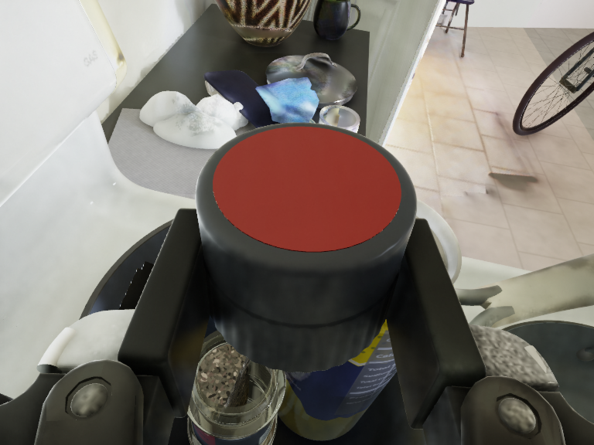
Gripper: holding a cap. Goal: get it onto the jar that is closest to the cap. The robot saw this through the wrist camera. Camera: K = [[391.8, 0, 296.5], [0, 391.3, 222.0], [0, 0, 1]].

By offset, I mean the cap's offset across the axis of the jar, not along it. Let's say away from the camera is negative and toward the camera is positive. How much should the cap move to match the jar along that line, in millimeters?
-4.2 mm
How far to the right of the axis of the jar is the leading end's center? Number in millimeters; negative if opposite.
15.6
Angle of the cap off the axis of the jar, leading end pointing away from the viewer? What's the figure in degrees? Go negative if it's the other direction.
0
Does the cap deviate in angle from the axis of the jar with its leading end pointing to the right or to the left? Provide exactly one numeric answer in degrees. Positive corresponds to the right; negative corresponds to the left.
5
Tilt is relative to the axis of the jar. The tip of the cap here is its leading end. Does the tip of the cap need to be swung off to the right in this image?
No.
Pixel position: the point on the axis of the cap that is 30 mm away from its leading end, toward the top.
(306, 194)
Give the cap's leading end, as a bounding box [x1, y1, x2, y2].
[206, 219, 388, 373]
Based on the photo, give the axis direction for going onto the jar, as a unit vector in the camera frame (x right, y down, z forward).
[-0.12, 0.67, 0.73]
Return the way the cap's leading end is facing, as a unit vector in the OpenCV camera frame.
[-0.05, 0.68, 0.73]
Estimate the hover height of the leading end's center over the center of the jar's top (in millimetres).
64.0 mm
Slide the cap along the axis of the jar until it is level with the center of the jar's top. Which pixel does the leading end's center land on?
(276, 382)
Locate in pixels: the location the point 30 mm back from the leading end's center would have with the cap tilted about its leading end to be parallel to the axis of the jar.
(318, 196)
